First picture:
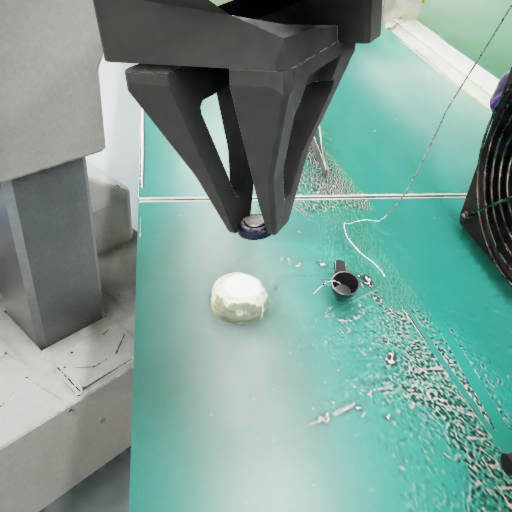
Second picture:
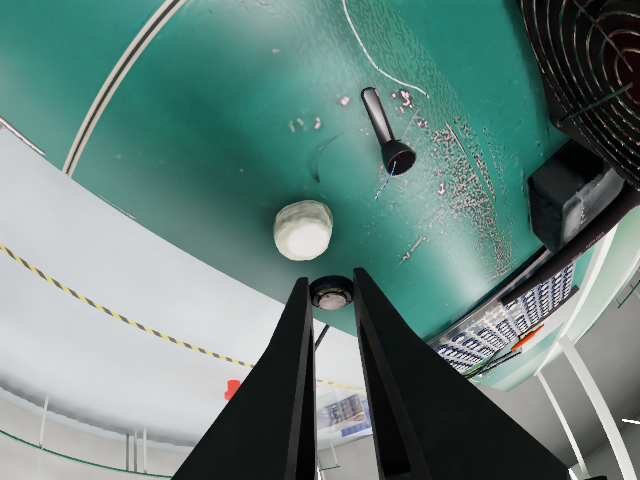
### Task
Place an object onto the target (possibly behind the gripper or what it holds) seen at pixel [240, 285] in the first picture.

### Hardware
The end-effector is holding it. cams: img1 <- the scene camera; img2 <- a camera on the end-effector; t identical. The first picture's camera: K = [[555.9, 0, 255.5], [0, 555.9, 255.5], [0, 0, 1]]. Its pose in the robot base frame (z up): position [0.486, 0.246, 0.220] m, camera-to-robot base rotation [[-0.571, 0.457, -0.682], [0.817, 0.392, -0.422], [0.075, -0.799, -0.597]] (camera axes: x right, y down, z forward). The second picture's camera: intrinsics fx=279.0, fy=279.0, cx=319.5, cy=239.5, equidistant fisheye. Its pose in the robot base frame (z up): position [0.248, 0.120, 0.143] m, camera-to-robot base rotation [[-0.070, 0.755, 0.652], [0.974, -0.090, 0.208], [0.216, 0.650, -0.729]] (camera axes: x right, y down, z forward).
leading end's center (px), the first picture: (256, 229)
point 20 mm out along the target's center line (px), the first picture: (242, 250)
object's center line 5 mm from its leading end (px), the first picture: (255, 219)
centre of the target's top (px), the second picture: (306, 243)
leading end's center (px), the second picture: (331, 290)
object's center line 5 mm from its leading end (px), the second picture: (332, 302)
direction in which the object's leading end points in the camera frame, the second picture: [-0.06, -0.70, 0.72]
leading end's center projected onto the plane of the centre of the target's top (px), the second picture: (313, 233)
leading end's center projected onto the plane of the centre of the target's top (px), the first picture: (251, 283)
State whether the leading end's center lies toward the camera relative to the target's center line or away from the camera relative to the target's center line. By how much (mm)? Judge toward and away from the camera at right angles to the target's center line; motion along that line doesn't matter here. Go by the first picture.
away, 2.5 mm
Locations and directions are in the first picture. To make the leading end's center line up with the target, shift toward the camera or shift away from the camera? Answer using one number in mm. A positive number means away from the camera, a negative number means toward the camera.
-2.5
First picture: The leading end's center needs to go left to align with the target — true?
yes
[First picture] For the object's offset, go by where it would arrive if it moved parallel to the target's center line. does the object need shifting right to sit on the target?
no
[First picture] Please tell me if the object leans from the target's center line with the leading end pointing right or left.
right
